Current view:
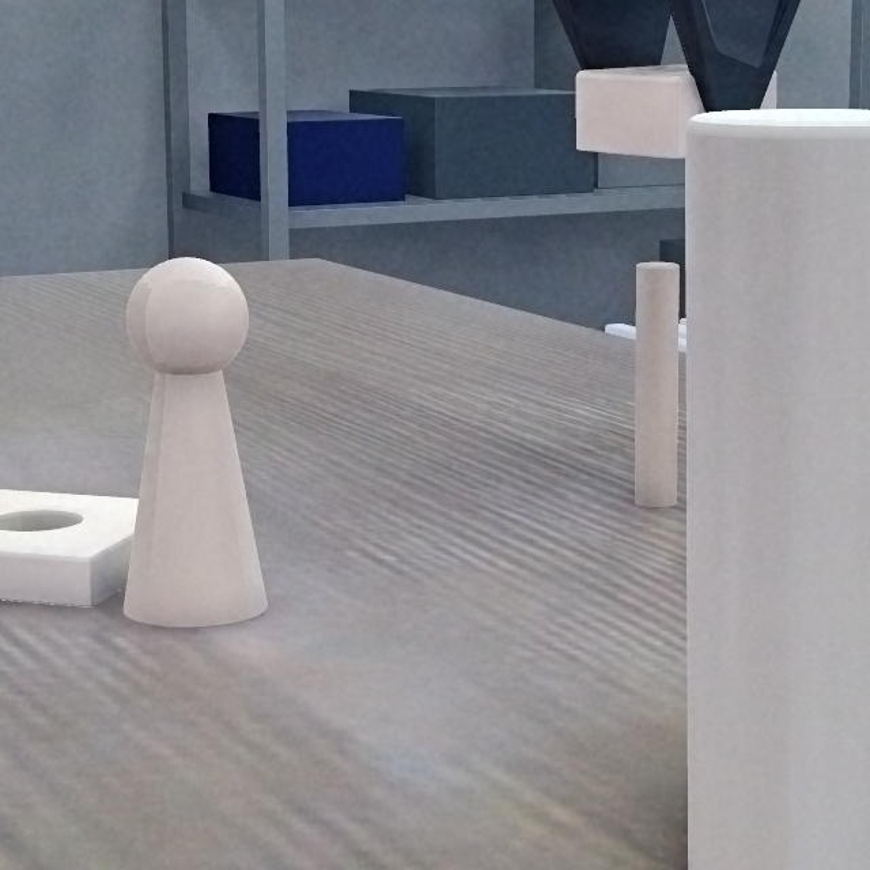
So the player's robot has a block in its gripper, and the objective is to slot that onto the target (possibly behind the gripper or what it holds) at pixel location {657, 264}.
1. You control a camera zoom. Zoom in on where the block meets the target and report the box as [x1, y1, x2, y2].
[500, 0, 800, 300]
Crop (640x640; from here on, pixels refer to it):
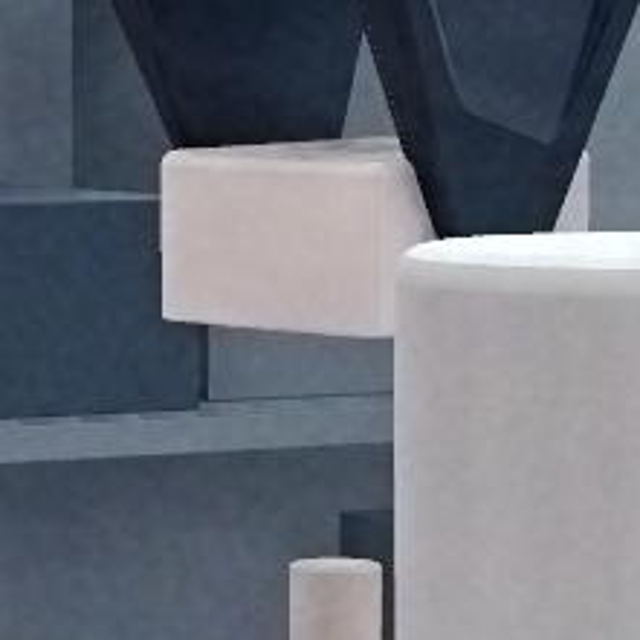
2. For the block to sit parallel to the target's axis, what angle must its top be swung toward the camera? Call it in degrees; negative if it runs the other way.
-1.4
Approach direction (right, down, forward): [0.01, 0.98, 0.19]
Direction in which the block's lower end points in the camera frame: [0.02, 0.98, 0.22]
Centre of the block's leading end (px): (375,318)
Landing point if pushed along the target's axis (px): (371,562)
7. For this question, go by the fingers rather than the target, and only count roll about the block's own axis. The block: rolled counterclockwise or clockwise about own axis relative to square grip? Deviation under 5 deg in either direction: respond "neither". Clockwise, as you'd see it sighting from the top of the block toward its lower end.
neither
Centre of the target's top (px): (335,562)
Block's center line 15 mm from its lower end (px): (375,156)
